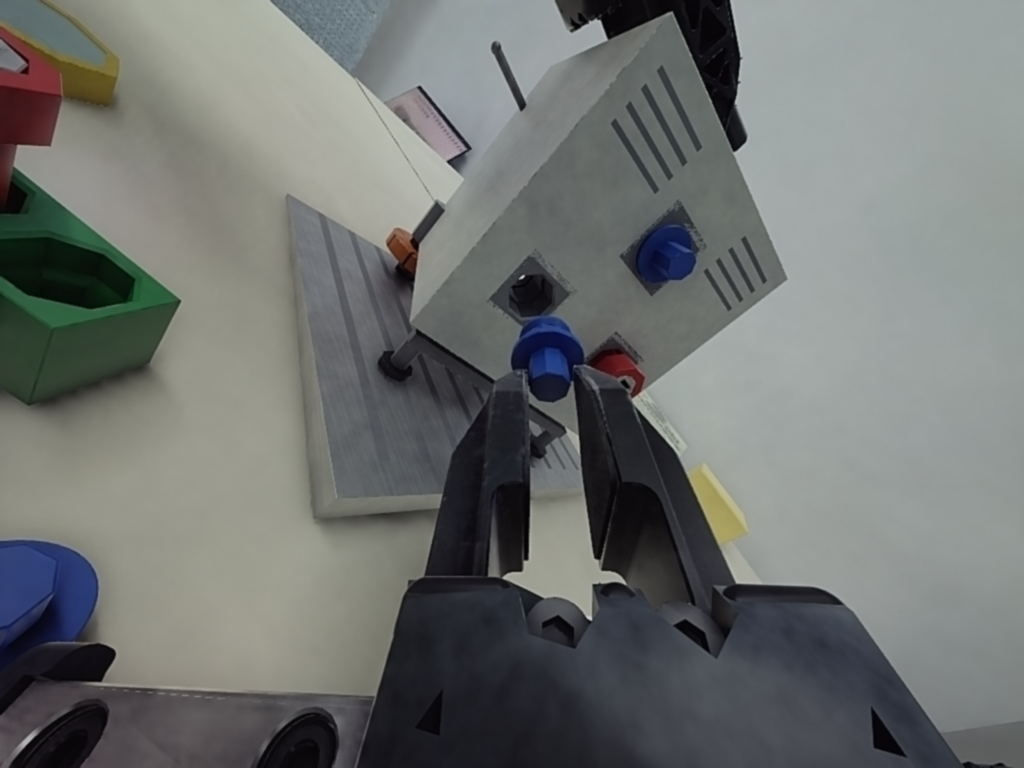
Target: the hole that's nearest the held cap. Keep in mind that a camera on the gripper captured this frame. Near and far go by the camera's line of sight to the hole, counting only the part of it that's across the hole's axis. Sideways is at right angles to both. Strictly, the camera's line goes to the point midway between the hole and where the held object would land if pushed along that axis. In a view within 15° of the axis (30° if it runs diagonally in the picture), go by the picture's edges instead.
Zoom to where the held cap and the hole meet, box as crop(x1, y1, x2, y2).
crop(440, 230, 620, 410)
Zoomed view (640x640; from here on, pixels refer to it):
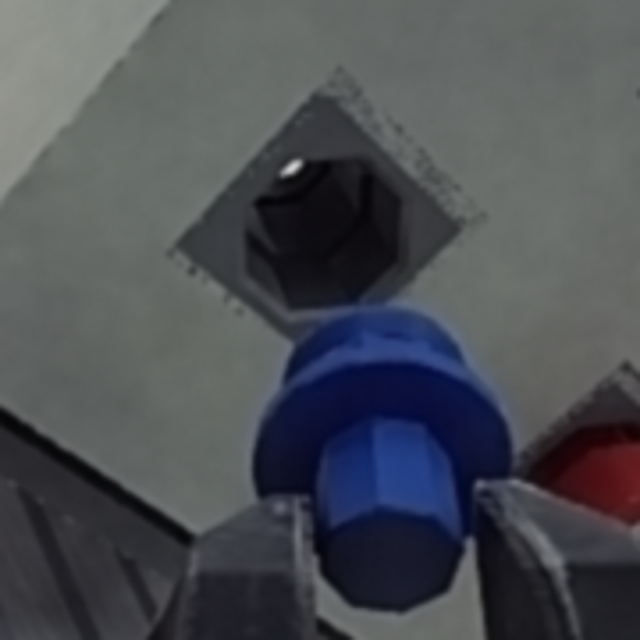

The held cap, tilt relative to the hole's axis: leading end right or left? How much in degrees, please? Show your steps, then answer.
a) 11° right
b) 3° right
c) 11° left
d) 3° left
Leading end at [373, 377]
20 mm back along its center line: [385, 502]
If it were straight, that would be at [431, 494]
The difference has a component of 44.9 px left
At about 11.85 px/mm, that's 44.9 / 11.85 = 3.8 mm
Its back end leans asin(3.8 / 20) = 11° that way, so its leading end points right
=> a

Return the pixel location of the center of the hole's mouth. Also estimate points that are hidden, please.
[326, 239]

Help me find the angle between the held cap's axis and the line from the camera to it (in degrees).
32°

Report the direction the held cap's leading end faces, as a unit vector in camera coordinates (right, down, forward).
[0.02, -0.64, 0.77]

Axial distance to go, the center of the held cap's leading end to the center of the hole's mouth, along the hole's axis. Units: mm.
32.0 mm

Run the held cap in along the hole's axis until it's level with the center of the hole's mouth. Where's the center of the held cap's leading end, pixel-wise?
[305, 243]
